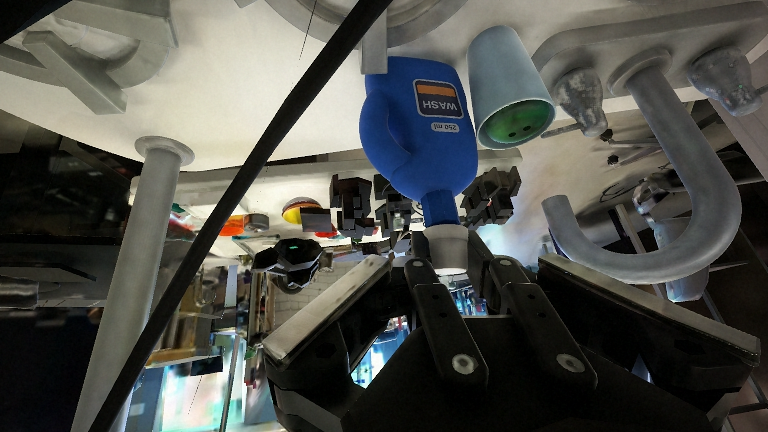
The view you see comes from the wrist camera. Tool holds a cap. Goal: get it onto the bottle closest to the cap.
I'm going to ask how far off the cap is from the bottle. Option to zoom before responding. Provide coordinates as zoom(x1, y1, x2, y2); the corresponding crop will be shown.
zoom(420, 180, 520, 280)
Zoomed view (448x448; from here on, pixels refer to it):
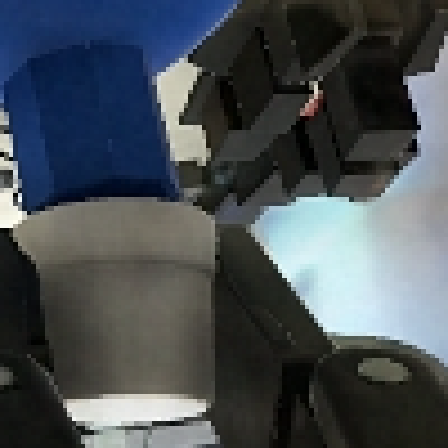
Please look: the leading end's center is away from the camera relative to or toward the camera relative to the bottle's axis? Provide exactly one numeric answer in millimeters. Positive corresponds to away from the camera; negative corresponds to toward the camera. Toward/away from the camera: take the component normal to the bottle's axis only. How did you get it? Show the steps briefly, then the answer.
Leading end at (111, 228), bottle at (103, 206)
Gap along the axis ≈ 3.3 mm
Pushed straight on, it lands at (106, 204)
Its miss has a component of 1.4 px toward the camera
Scale that way ≈ 2.6 px/mm
Offset = 1.4 / 2.6 = 0.5 mm
So: -0.5
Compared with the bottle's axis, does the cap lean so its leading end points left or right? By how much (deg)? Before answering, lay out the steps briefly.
Leading end at (111, 228)
20 mm back along its center line: (121, 386)
If it were straight, that would be at (143, 383)
The difference has a component of 21.4 px left
At about 8.4 px/mm, that's 21.4 / 8.4 = 2.5 mm
Its back end leans asin(2.5 / 20) = 7° that way, so its leading end points right
So: Right, 7°
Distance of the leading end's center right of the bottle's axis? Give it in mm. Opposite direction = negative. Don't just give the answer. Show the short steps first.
Leading end at (111, 228), bottle at (103, 206)
Gap along the axis ≈ 3.3 mm
Pushed straight on, it lands at (106, 204)
Its miss has a component of 3.0 px right
Scale that way ≈ 7.96 px/mm
Offset = 3.0 / 7.96 = 0.4 mm
So: 0.4
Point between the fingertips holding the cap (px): (102, 291)
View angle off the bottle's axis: 71°
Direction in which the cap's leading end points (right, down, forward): [0.01, -0.94, 0.35]
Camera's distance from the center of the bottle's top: 17.0 cm
